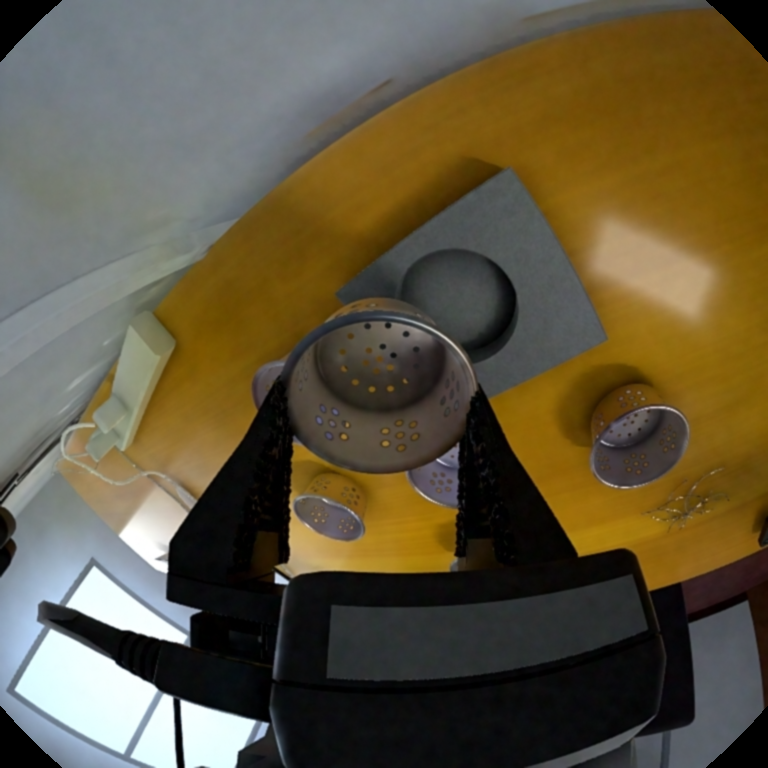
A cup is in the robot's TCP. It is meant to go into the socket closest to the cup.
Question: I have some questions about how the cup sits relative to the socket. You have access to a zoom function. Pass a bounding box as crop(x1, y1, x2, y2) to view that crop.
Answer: crop(170, 150, 540, 520)
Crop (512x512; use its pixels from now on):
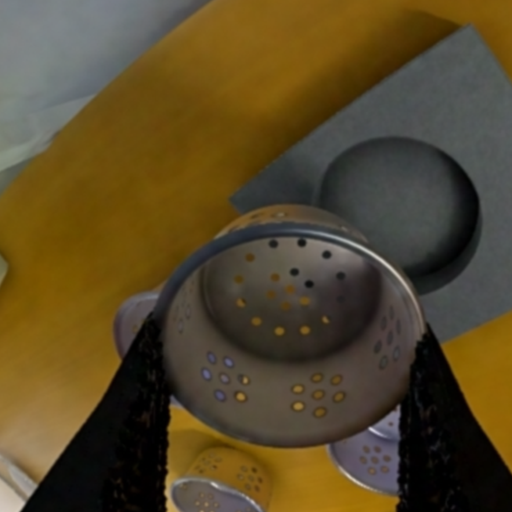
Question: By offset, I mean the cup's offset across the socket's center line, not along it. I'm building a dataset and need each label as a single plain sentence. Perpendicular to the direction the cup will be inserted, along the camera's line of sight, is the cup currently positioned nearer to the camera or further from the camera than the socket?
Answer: It is positioned further from the camera.
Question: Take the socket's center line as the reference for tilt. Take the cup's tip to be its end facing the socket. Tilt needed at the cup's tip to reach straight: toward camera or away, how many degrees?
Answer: Toward, 5.0°
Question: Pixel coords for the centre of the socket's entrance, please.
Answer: (395, 222)
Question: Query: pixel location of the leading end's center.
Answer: (290, 288)
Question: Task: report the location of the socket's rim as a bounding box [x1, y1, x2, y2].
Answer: [310, 136, 482, 297]
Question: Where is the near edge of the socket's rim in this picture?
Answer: (430, 144)
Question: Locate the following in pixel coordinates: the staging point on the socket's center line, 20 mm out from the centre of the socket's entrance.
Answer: (390, 243)
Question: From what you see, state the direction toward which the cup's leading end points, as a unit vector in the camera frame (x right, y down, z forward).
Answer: [0.00, -0.56, 0.83]
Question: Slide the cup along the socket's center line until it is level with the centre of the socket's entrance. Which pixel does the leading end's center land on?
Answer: (314, 246)
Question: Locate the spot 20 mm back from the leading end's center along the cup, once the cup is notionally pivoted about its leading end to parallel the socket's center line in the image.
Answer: (271, 321)
